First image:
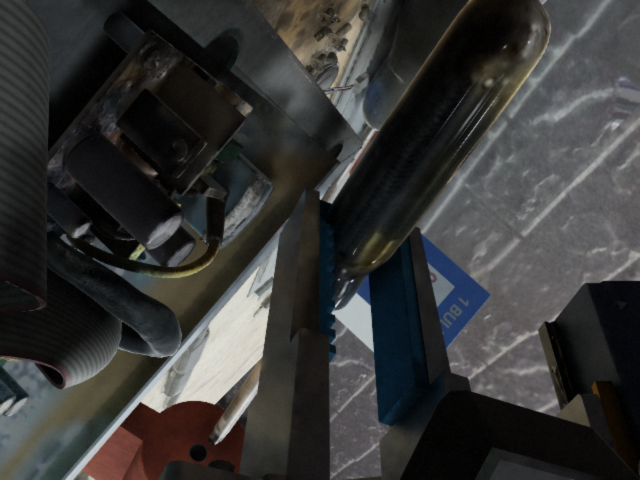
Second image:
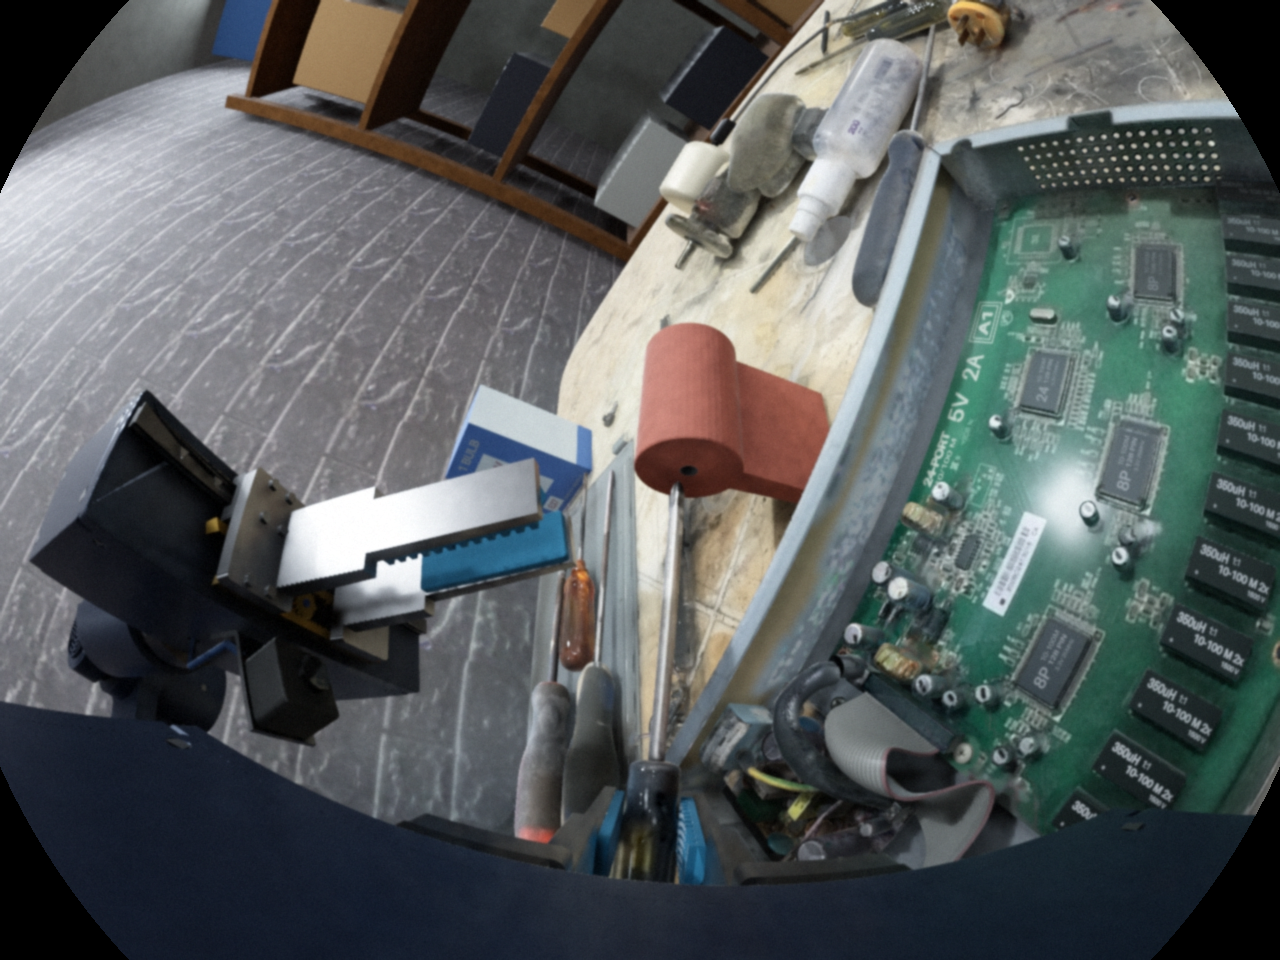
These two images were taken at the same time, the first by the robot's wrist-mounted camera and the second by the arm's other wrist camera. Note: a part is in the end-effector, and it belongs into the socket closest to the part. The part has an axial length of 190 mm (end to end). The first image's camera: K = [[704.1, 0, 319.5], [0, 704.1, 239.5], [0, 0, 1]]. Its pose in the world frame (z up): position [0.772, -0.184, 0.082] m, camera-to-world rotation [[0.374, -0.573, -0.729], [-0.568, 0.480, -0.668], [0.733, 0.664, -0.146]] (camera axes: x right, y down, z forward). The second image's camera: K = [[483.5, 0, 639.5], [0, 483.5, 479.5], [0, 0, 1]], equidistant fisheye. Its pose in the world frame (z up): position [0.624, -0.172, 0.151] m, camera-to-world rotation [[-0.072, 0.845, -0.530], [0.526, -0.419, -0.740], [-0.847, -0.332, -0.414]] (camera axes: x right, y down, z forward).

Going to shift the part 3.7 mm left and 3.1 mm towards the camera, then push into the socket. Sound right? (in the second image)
No. That move goes the wrong way. Tilt the part's tail end 4 degrees towards the camera, pivoting on its leading end. Move the part 3.7 mm right and 3.1 mm towards the camera. Then push it straight in.

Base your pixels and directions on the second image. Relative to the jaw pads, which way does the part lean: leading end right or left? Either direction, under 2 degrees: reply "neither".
neither

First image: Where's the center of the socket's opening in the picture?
(198, 453)

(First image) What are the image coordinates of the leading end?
(211, 443)

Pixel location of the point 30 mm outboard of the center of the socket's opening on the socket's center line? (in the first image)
(220, 420)

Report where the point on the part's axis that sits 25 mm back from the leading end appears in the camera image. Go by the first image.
(233, 412)

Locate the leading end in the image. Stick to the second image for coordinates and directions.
(678, 481)

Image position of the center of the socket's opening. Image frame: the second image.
(688, 470)

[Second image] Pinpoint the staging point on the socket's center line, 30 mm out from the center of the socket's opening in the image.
(686, 545)

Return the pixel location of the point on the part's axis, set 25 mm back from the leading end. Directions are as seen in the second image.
(674, 545)

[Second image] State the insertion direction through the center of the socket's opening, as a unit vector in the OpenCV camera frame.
[0.07, -0.85, 0.53]

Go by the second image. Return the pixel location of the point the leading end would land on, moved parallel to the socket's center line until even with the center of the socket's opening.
(678, 475)

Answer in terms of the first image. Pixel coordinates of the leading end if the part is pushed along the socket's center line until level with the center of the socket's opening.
(209, 446)
